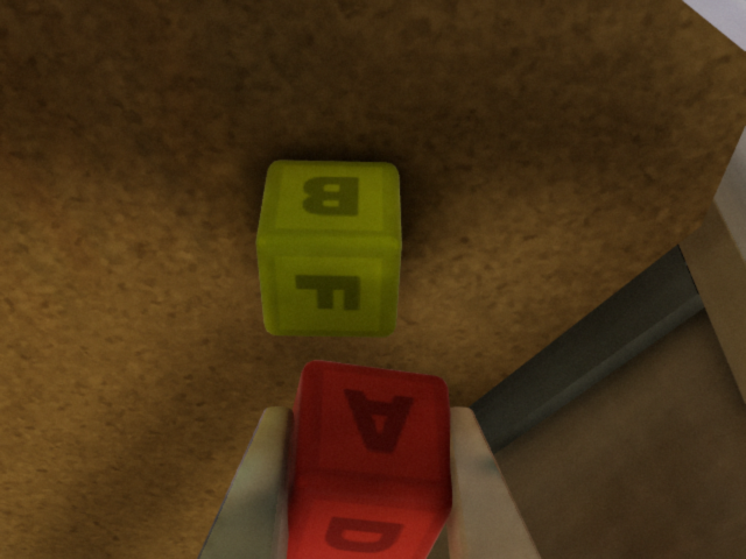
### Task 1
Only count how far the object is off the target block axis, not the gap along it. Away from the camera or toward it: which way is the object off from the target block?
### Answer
away
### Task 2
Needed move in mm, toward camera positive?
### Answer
19.0 mm
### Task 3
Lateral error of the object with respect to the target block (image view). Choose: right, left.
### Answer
Right
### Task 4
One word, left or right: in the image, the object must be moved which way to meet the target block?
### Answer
left
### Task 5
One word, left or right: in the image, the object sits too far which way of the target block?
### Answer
right
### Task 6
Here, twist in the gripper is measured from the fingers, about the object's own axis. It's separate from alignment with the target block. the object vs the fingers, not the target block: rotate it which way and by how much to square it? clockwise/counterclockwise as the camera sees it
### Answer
counterclockwise, 11.3°
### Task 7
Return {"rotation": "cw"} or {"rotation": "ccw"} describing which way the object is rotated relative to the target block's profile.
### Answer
{"rotation": "cw"}
